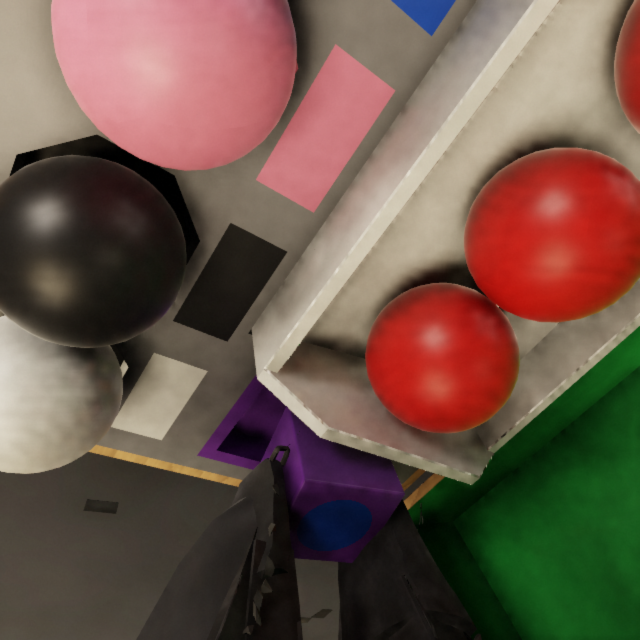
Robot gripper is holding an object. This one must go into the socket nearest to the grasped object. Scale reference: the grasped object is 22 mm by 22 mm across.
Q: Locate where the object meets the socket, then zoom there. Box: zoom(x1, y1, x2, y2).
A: zoom(150, 300, 480, 630)
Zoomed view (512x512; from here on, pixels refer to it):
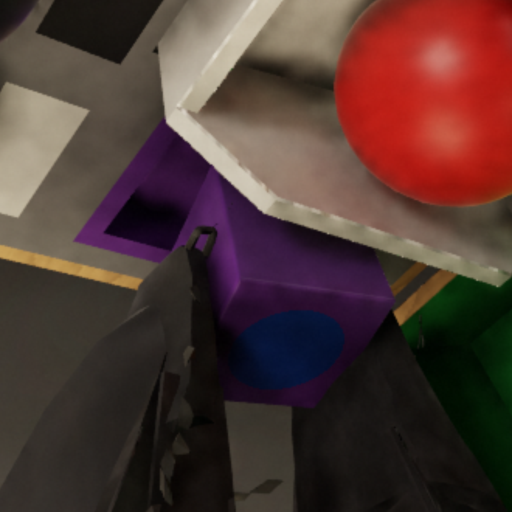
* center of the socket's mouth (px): (209, 204)
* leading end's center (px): (255, 226)
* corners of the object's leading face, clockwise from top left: (213, 156), (349, 184), (291, 286), (162, 267)
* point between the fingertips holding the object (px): (282, 269)
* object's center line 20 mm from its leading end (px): (283, 337)
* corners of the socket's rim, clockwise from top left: (182, 127), (316, 177), (231, 268), (100, 231)
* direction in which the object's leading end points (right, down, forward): [-0.19, -0.50, 0.85]
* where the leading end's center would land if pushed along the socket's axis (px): (246, 186)
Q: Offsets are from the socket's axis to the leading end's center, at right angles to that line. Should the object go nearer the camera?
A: No
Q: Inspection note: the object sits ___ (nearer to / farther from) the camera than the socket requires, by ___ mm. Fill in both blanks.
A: Nearer to, 2.5 mm
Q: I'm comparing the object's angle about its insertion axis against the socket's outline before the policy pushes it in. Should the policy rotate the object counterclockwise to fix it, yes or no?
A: No.
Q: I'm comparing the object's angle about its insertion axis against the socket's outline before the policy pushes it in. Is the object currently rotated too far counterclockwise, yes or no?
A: Yes.
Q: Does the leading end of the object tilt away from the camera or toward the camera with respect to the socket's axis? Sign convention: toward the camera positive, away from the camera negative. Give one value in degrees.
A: -6
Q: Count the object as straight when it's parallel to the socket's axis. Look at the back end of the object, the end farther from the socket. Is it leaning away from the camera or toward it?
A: Toward it
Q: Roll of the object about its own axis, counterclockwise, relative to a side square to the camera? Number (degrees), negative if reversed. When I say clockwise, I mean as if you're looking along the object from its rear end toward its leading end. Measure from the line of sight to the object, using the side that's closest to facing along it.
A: -33
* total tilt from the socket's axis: 6°
